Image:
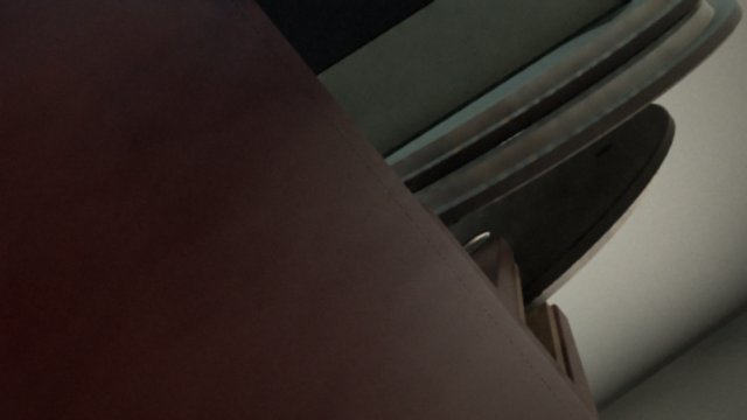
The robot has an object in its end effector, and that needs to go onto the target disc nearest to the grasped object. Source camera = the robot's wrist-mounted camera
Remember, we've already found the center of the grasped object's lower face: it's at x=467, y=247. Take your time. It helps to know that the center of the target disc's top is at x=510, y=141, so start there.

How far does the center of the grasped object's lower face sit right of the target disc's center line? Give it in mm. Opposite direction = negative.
-18
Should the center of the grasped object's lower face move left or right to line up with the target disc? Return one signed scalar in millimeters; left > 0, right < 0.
-18
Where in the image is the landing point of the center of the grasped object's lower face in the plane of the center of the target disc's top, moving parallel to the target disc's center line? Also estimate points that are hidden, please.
x=429, y=186
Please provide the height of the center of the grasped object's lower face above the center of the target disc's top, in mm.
15 mm
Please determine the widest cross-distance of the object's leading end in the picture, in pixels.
475 px
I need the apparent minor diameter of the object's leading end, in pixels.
104 px
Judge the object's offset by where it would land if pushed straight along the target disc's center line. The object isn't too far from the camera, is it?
Yes, it is.
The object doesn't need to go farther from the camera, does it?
No, it doesn't.
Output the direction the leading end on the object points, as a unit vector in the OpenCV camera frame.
[-0.63, -0.77, -0.12]
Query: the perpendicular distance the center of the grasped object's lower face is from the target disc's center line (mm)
19 mm
